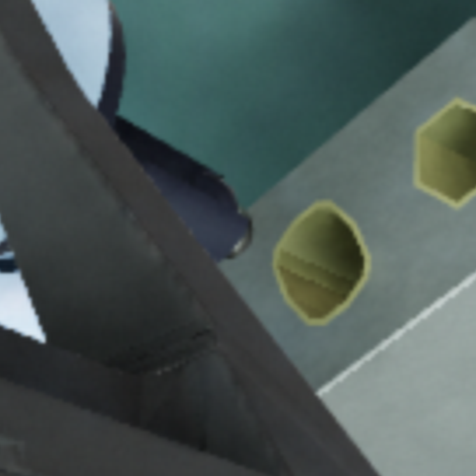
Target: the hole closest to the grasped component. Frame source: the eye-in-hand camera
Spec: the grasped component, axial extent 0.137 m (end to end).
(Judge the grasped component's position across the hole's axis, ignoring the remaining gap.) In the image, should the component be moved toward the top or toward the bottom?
Top
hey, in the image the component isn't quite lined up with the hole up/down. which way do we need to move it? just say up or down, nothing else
up
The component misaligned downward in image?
Yes
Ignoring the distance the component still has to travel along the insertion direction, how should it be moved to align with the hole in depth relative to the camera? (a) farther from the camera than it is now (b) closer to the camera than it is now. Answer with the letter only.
b
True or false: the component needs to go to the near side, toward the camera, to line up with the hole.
True
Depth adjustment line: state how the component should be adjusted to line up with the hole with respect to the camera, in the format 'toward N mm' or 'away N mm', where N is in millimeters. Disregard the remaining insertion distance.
toward 2 mm
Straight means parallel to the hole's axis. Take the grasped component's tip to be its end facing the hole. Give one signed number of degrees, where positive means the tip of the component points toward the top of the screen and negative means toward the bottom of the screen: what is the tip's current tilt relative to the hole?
-4
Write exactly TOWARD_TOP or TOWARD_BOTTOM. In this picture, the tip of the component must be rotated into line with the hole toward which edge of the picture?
TOWARD_TOP
